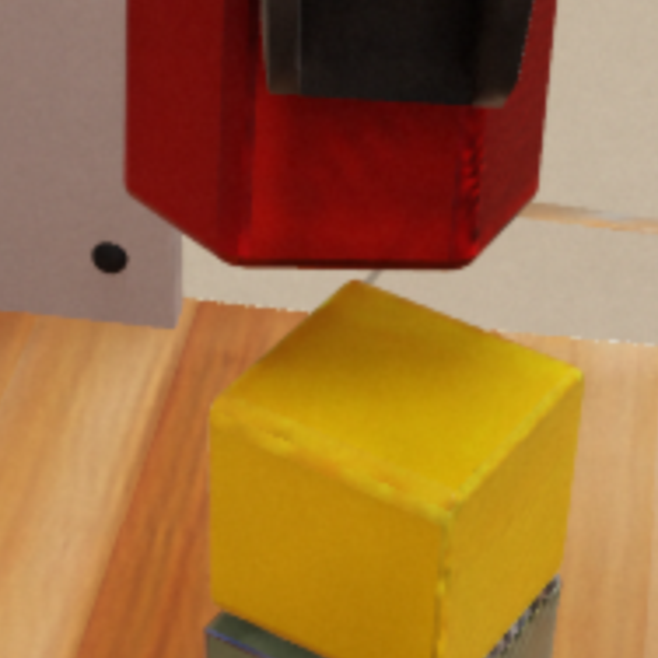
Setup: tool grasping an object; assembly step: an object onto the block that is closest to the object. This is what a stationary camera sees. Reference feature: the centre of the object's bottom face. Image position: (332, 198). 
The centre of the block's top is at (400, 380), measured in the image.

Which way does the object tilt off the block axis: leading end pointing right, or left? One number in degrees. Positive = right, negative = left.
-1
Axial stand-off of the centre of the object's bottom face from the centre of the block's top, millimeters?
16.5 mm
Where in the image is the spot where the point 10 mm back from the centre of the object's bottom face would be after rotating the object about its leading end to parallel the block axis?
(335, 113)
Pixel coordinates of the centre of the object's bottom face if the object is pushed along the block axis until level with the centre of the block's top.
(328, 329)
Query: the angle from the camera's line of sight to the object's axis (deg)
68
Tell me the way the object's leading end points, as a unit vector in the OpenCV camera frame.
[-0.07, 0.88, 0.47]
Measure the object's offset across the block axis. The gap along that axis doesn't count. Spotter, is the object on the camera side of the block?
No
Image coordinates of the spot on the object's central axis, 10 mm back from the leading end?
(337, 105)
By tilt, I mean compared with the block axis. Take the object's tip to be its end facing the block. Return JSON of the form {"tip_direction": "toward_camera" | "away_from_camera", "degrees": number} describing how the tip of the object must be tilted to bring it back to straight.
{"tip_direction": "away_from_camera", "degrees": 11}
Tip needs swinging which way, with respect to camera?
Away from the camera.
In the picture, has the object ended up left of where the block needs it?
Yes
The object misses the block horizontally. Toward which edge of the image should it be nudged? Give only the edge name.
right
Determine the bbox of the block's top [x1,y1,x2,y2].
[204, 269, 589, 505]
